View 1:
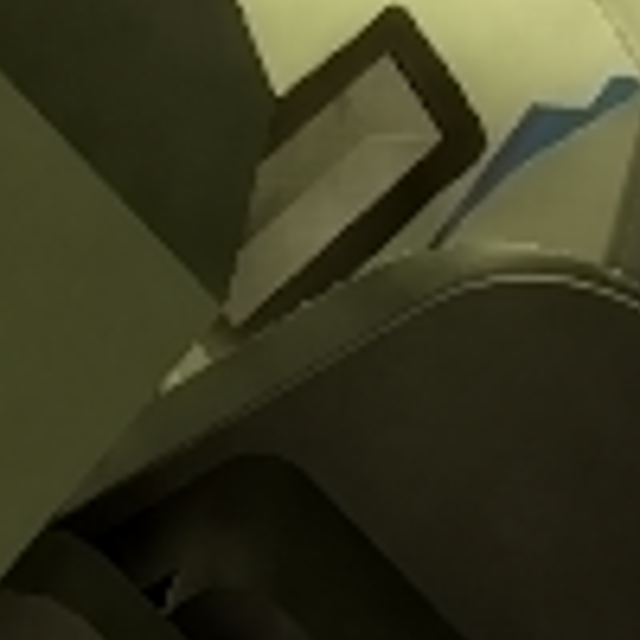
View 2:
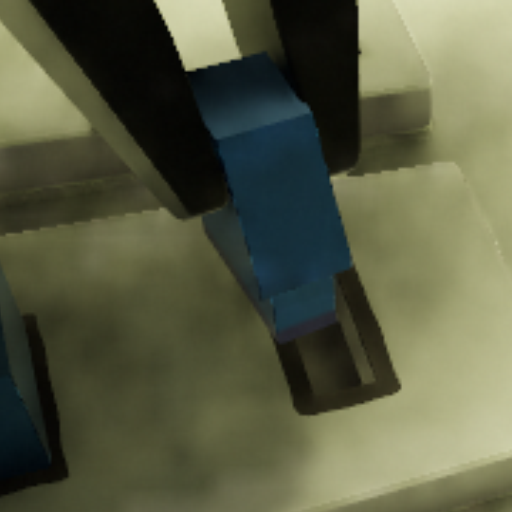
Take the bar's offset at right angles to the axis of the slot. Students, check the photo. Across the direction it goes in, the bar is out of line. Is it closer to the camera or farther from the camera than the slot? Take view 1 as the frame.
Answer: Farther
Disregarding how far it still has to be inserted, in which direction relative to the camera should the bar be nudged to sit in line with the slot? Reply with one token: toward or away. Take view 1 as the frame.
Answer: toward
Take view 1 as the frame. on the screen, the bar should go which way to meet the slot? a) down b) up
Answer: b
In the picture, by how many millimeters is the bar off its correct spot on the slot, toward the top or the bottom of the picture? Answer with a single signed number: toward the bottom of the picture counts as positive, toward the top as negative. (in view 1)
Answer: +2.9 mm
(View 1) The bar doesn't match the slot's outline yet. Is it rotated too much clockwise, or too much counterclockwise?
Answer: It's rotated too much counterclockwise.
